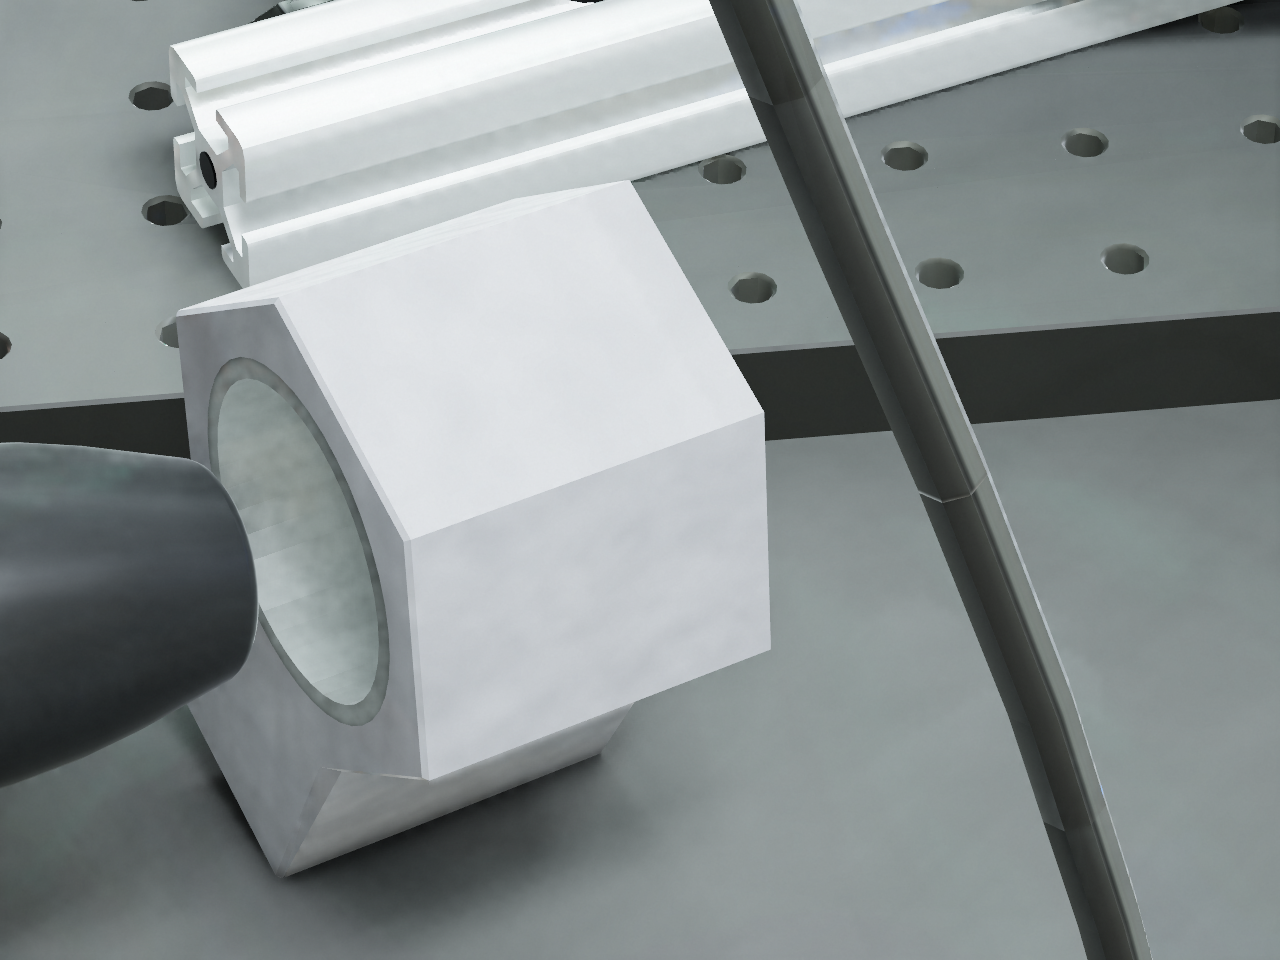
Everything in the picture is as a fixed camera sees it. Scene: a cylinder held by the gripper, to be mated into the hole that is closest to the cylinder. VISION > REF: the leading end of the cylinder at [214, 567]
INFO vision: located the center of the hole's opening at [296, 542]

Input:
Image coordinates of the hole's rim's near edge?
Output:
[354, 521]
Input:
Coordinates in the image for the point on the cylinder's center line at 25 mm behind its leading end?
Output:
[8, 609]
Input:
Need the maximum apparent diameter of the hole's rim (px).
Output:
343 px
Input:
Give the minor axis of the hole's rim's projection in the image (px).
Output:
118 px
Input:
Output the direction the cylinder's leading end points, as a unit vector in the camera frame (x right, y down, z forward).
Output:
[0.86, -0.17, 0.49]
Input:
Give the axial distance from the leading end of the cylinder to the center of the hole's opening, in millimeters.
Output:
10 mm
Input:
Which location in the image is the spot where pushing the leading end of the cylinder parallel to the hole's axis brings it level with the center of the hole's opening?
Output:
[295, 539]
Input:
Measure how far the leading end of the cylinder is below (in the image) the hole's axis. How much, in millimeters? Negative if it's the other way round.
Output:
0
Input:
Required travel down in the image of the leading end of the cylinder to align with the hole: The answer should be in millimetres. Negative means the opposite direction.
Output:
0
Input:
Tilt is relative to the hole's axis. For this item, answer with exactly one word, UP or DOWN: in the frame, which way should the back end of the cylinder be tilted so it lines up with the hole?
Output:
DOWN
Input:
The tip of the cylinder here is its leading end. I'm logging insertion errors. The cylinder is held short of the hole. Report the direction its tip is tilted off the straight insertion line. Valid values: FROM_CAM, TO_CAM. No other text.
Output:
FROM_CAM
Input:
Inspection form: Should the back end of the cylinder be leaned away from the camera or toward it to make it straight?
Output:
The back end should be leaned 5° away from the camera.
